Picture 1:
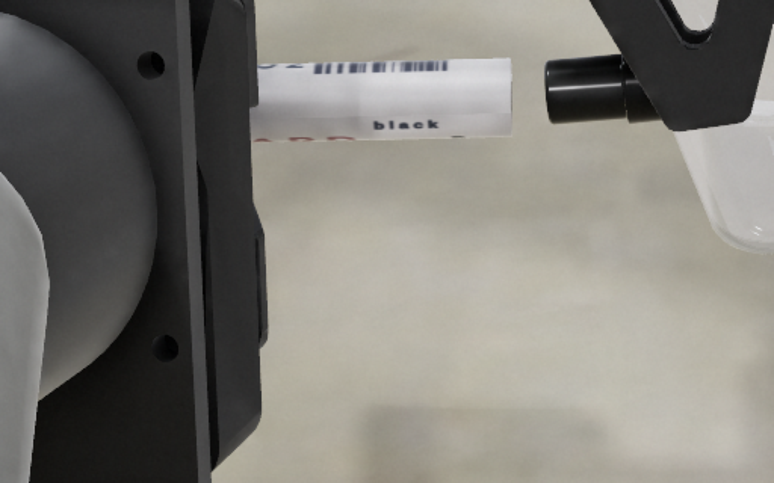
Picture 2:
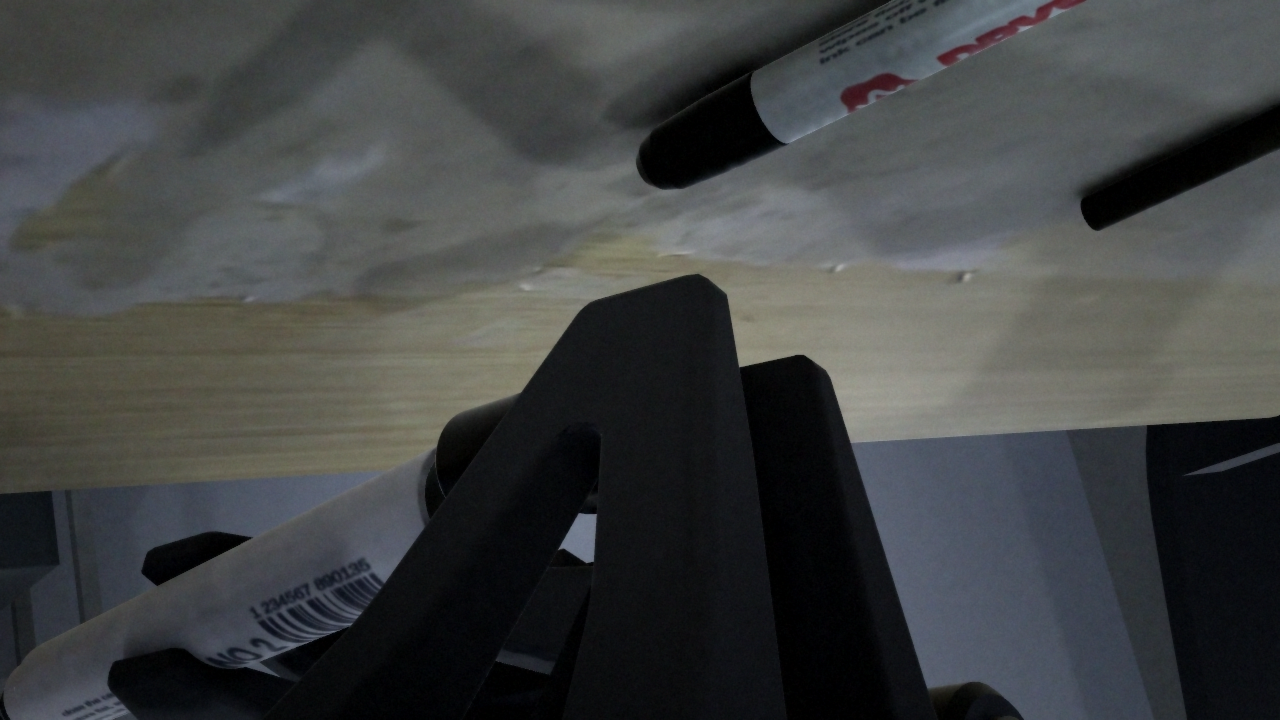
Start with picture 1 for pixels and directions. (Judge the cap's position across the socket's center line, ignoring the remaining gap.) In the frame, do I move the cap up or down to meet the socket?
down
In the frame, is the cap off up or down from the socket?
up
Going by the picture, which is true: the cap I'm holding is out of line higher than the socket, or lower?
higher
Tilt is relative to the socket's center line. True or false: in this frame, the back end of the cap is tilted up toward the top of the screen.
True
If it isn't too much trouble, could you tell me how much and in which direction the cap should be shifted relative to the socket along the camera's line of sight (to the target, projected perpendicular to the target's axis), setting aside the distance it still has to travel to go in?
4.4 mm toward the camera
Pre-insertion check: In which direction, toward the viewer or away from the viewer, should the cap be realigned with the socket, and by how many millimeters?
Toward the viewer, 4.4 mm
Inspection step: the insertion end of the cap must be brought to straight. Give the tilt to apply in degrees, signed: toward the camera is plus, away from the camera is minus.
5°
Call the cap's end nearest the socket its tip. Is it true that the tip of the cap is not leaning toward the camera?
Yes
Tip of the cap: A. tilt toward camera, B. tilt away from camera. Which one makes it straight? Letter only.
A
